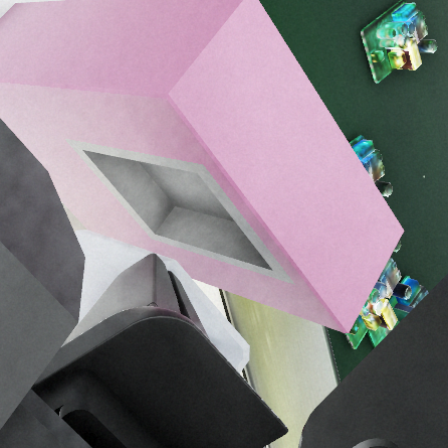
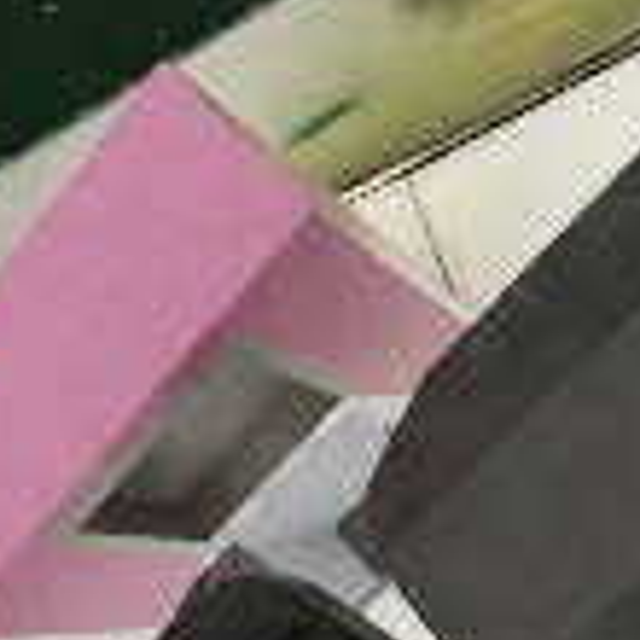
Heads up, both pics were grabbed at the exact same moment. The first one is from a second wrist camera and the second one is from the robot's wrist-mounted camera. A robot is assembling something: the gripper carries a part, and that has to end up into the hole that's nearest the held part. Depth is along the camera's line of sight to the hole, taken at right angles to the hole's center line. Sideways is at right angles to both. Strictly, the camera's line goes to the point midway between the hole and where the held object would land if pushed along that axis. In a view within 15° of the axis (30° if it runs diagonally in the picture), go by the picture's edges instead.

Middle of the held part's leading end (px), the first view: (162, 283)
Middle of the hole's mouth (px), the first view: (173, 207)
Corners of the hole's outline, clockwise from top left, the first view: (82, 149), (197, 173), (273, 270), (154, 234)
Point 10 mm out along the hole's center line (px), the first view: (151, 238)
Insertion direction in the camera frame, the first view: [0.55, -0.68, 0.48]
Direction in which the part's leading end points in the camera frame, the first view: [0.61, -0.65, 0.45]
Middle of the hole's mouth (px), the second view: (219, 460)
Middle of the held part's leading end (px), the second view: (338, 464)
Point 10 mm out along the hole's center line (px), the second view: (256, 503)
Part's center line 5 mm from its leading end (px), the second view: (357, 487)
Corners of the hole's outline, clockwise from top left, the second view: (232, 354), (344, 399), (209, 542), (74, 531)
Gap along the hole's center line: 14.8 mm
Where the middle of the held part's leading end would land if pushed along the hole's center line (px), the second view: (280, 402)
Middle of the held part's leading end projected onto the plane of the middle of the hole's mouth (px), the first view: (194, 238)
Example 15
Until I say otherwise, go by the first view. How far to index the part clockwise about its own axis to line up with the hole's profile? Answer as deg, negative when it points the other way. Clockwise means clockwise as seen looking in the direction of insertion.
7
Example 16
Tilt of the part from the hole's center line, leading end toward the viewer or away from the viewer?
Toward
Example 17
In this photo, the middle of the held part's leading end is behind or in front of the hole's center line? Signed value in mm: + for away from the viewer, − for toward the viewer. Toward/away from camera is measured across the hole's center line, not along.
10.6
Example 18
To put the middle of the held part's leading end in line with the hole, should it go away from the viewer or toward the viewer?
Toward
